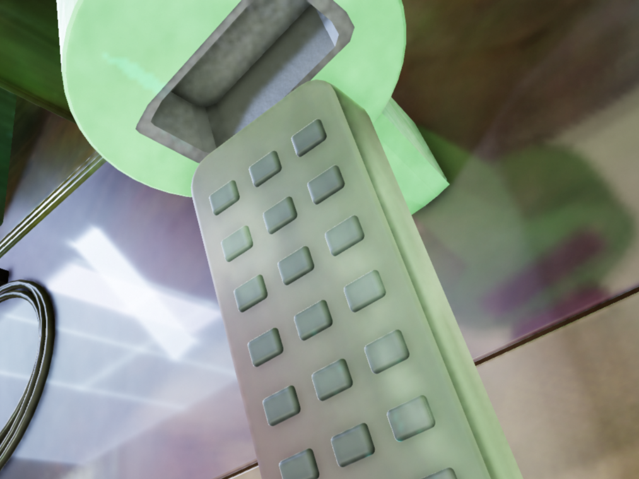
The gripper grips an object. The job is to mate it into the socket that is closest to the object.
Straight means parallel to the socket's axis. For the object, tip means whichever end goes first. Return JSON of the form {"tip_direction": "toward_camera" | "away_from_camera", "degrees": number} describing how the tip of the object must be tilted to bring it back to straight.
{"tip_direction": "away_from_camera", "degrees": 10}

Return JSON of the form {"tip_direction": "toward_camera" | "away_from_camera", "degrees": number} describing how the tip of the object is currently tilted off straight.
{"tip_direction": "toward_camera", "degrees": 10}

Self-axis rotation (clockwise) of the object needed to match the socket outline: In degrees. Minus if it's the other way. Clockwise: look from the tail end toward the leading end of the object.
-4

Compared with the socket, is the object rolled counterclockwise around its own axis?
no

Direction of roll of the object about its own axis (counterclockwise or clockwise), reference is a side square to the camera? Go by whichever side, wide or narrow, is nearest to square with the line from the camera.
counterclockwise

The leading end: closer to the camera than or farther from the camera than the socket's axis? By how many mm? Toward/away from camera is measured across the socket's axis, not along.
farther, 4.1 mm
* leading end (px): (273, 134)
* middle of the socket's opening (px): (245, 77)
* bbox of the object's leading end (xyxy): [192, 72, 355, 186]
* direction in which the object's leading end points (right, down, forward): [-0.29, -0.84, 0.46]
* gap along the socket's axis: 19.9 mm
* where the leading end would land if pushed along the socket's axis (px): (256, 87)
